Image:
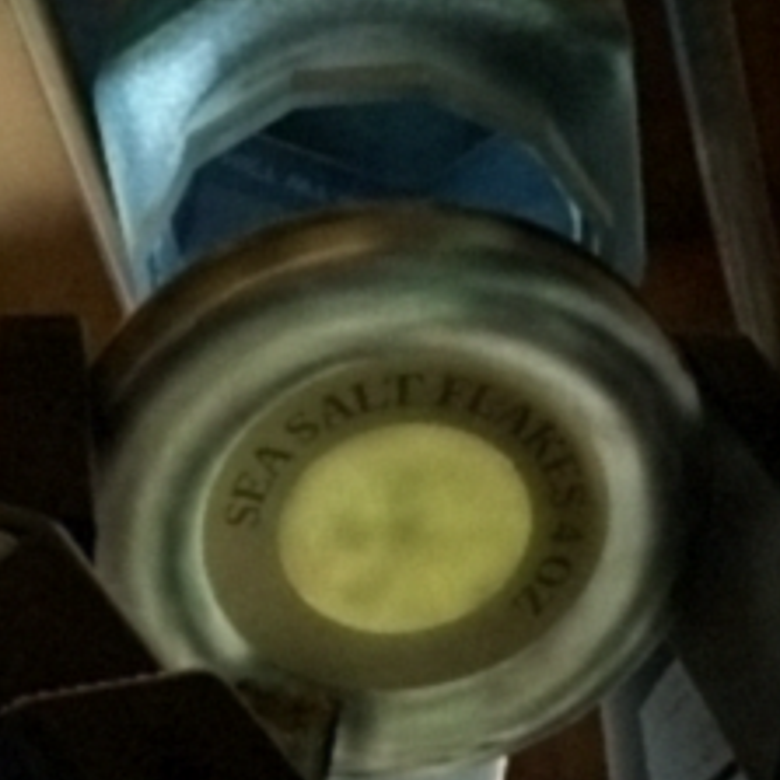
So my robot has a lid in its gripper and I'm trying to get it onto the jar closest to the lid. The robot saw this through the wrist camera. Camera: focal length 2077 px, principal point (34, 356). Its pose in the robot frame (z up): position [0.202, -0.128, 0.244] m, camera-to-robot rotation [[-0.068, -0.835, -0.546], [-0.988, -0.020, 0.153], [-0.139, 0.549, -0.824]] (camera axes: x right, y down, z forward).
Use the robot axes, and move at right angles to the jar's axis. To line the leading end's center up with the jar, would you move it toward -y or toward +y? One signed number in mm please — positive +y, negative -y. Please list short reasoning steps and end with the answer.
Move to the right ≈ -0.4 mm, along [0.01, -1.00, 0.00]
Move away from the viewer ≈ -0.2 mm, along [-1.00, -0.01, 0.00]
y: -0.4 × -1.0 + -0.2 × -0.01 = 0.4 mm
So: 0.4
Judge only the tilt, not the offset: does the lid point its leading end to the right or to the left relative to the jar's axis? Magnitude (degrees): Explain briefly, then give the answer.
Leading end at (374, 488)
10 mm back along its center line: (397, 563)
If it were straight, that would be at (374, 570)
The difference has a component of 23.0 px to the right
At about 13.77 px/mm, that's 23.0 / 13.77 = 1.7 mm
Its tail end leans asin(1.7 / 10) = 10° that way, so its leading end points to the left
So: 10° left
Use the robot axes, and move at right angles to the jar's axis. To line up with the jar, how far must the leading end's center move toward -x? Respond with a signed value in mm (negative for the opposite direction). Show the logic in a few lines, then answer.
Move to the right ≈ -0.4 mm, along [0.01, -1.00, 0.00]
Move away from the viewer ≈ -0.2 mm, along [-1.00, -0.01, 0.00]
x: -0.4 × 0.01 + -0.2 × -1.0 = 0.2 mm
So: -0.2
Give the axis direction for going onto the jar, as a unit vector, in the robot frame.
[0.00, 0.00, -1.00]
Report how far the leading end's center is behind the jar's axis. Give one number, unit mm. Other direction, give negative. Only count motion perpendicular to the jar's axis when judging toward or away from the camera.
0.2
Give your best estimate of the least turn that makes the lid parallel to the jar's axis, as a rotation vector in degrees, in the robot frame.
[-10, -3, 0]
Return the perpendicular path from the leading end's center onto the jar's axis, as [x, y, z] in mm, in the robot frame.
[0.2, 0.4, 0.0]
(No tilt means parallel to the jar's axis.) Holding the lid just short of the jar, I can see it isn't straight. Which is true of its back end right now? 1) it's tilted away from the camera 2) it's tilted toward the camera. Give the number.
2
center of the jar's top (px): (371, 300)
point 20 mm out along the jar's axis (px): (370, 431)
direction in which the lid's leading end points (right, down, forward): [-0.02, -0.50, 0.87]
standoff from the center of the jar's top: 27.4 mm
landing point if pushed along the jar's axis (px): (375, 302)
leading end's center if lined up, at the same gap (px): (369, 486)
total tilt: 10°
